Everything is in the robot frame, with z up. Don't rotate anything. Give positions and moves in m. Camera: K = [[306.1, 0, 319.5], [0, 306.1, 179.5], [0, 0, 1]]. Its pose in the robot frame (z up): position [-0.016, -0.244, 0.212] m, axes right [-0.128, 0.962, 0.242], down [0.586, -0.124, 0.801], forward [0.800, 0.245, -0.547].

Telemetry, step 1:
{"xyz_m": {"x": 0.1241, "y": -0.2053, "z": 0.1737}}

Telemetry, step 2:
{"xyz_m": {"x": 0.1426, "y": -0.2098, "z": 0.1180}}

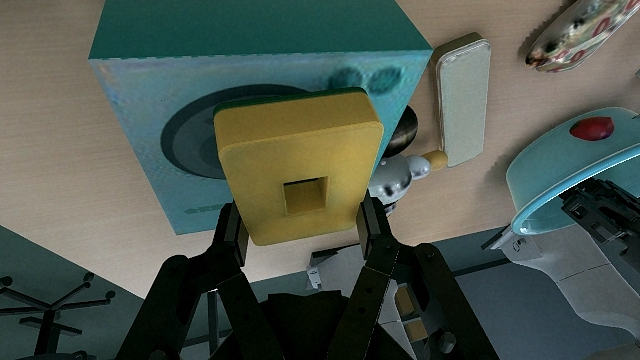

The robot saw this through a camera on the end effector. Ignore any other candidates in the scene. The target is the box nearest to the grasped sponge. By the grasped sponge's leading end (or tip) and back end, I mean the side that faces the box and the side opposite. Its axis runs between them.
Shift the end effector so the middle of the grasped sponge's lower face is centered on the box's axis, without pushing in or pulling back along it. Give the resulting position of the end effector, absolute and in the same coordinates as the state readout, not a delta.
{"x": 0.1635, "y": -0.2170, "z": 0.1180}
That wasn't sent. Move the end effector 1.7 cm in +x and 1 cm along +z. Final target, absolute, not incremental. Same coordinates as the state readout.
{"x": 0.1596, "y": -0.2098, "z": 0.1280}
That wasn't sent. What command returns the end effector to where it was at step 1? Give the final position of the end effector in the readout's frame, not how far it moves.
{"x": 0.1241, "y": -0.2053, "z": 0.1737}
